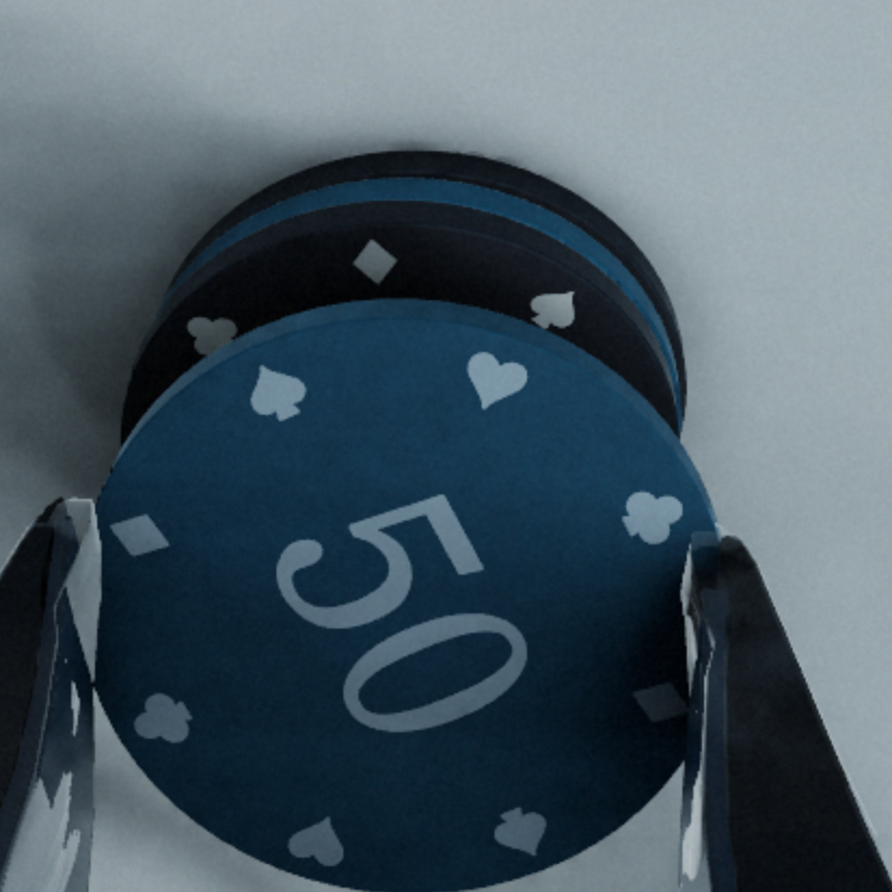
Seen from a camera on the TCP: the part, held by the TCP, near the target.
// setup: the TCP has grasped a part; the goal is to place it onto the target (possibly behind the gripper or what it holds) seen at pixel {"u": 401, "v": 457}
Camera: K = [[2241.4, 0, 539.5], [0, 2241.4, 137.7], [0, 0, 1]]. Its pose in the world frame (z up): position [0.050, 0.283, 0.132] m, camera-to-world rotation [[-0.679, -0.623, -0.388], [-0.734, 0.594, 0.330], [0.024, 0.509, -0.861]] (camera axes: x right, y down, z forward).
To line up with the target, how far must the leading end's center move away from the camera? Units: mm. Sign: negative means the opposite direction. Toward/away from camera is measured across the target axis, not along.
5
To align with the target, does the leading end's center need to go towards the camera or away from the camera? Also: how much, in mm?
5 mm away
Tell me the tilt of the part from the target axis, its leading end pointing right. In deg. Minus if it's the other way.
3
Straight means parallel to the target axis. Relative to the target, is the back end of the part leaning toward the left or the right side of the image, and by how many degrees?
Toward the left side, 3 degrees
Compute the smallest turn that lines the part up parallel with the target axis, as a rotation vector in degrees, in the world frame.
[-7, -11, 0]
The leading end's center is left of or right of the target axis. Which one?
Right
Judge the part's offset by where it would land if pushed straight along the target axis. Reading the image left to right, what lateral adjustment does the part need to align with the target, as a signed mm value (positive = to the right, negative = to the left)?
-1 mm
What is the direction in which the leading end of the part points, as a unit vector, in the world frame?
[-0.19, 0.12, -0.98]
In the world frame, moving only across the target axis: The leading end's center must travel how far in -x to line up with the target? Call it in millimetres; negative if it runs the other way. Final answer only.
3
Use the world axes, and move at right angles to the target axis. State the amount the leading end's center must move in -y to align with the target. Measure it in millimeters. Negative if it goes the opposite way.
-4
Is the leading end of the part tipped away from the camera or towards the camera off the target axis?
Away
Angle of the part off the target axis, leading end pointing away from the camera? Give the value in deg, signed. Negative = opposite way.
12
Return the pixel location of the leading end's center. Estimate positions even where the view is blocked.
(407, 594)
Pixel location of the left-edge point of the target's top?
(117, 447)
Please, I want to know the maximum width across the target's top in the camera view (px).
561
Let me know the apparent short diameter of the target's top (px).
437
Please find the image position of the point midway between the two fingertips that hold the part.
(405, 587)
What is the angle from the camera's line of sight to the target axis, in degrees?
39
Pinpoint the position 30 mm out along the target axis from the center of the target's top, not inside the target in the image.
(386, 788)
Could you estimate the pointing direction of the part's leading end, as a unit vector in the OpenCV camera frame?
[0.02, -0.31, 0.95]
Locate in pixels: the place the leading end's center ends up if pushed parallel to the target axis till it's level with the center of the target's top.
(414, 396)
